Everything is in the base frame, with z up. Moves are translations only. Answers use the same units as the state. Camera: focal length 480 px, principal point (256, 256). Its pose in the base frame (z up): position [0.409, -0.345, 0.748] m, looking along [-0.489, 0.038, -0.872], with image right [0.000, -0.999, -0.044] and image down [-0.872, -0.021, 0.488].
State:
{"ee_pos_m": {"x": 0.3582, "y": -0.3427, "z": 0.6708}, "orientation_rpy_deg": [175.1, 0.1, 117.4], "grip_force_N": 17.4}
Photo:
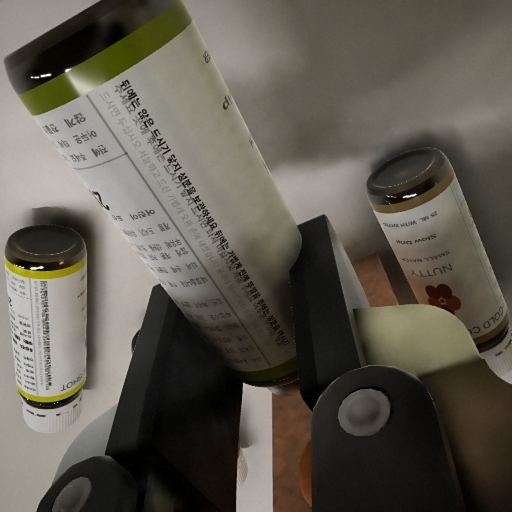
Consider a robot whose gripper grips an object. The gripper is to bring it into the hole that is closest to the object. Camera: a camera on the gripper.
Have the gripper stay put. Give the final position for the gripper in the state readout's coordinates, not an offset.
{"x": 0.3582, "y": -0.3427, "z": 0.6708}
